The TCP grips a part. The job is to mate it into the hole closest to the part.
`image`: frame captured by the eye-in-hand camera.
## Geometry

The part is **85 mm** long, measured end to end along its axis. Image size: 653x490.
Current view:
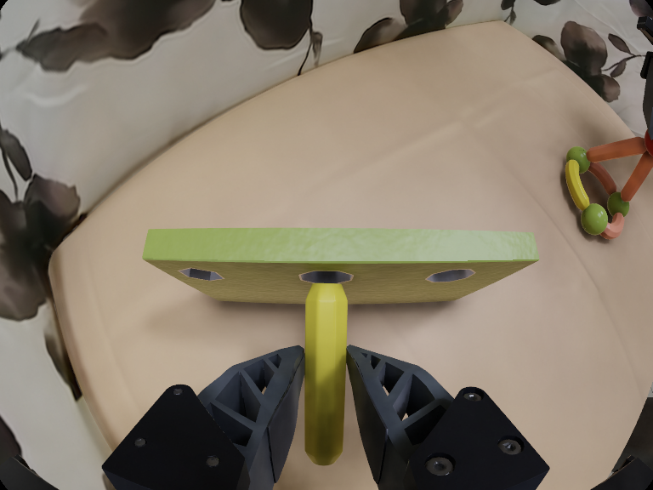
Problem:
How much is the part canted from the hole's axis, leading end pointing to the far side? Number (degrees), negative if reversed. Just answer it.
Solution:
-12.1
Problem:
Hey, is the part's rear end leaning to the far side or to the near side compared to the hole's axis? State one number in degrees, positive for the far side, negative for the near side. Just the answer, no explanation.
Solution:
12.1
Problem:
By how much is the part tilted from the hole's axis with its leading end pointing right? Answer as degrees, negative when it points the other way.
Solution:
0.9
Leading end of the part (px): [326, 283]
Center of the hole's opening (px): [326, 277]
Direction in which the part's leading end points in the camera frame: [0.02, -0.99, 0.16]
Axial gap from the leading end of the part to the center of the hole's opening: 3 mm
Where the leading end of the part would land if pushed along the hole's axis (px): [326, 276]
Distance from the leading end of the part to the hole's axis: 2 mm
